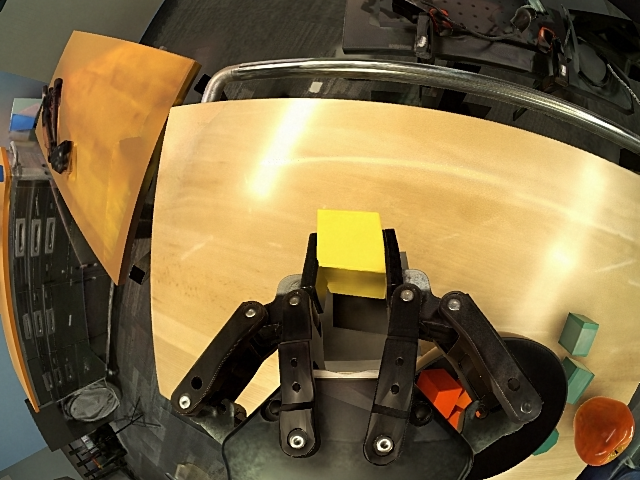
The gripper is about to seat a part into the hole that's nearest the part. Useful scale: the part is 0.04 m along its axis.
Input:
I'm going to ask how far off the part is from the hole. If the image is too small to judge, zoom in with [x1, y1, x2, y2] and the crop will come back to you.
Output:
[240, 190, 450, 400]
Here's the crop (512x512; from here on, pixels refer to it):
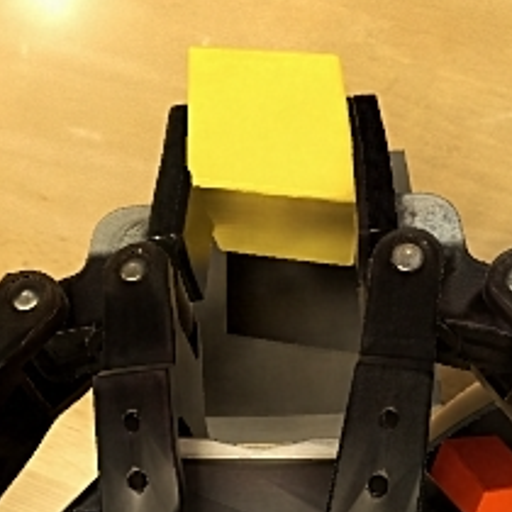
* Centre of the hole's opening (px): [294, 276]
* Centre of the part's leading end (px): [282, 196]
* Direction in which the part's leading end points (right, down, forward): [0.19, 0.49, 0.85]
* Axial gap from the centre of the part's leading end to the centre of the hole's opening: 5.7 mm
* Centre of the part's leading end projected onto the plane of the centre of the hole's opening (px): [282, 208]
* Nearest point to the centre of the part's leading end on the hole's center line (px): [295, 266]
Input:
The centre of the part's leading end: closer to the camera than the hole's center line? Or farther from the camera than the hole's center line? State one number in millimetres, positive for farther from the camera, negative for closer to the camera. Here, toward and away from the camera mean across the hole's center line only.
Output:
19.0
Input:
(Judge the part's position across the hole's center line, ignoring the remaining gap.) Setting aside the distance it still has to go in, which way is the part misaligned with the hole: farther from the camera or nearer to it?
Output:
Farther
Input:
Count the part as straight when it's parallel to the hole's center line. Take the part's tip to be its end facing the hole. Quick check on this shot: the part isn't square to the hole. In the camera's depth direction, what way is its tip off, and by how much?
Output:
Away from the camera, 8°
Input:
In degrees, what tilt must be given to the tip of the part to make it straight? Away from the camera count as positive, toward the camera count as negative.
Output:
-8°
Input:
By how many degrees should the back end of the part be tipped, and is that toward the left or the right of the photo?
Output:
5°, toward the right.
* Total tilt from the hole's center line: 9 degrees
